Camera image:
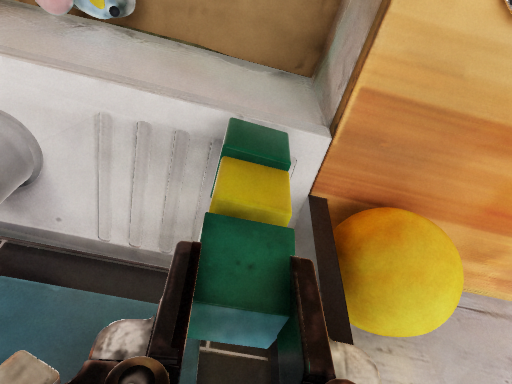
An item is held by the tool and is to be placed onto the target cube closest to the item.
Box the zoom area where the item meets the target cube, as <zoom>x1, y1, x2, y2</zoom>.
<zoom>130, 124, 390, 384</zoom>
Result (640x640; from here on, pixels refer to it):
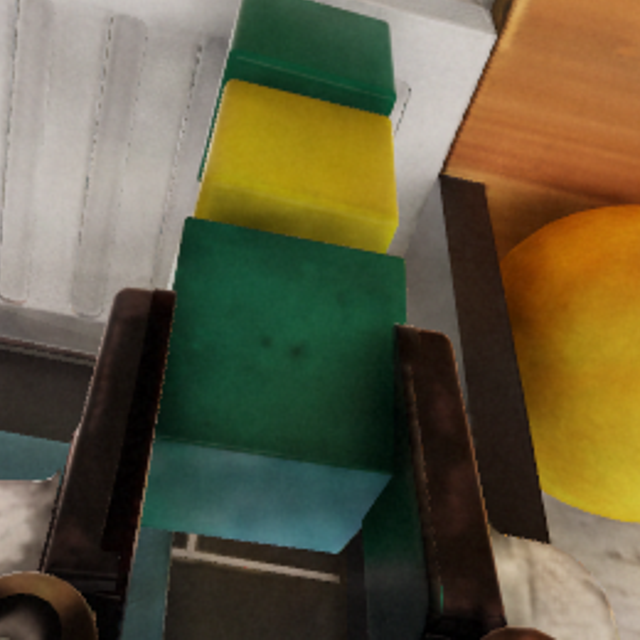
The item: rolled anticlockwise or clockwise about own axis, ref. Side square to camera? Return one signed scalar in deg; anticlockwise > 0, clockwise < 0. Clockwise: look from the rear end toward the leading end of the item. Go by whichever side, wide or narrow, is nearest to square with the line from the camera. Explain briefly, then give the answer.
Across its leading end, its midline runs from (170, 274) to (373, 311)
Square to the camera, that would run from (169, 284) to (377, 302)
So it's rolled about 10° clockwise
Final answer: -10
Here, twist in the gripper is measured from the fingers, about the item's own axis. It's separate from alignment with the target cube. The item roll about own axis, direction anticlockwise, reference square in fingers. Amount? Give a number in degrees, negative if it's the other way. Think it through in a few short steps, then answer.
Across its leading end, its midline runs from (170, 274) to (373, 311)
Square in the fingers, that would run from (169, 278) to (375, 308)
So it's rolled about 4° clockwise
Final answer: -4
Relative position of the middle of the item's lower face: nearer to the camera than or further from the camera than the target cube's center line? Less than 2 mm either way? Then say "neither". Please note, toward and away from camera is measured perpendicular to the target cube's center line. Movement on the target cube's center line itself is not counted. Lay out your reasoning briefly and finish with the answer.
Leading end at (273, 293), target cube at (278, 276)
Gap along the axis ≈ 8.9 mm
Pushed straight on, it lands at (277, 251)
Its miss has a component of 25.2 px nearer to the camera
Scale that way ≈ 4.93 px/mm
Offset = 25.2 / 4.93 = 5.1 mm
Final answer: nearer
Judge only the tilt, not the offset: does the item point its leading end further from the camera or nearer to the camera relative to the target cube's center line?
nearer
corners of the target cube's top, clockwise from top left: (202, 180), (400, 226), (343, 358), (168, 322)
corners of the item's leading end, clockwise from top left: (185, 213), (407, 255), (345, 358), (157, 326)
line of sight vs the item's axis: 58°
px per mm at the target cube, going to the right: 6.6
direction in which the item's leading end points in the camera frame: [0.05, -0.76, 0.65]
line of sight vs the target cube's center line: 44°
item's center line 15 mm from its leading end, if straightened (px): (265, 377)
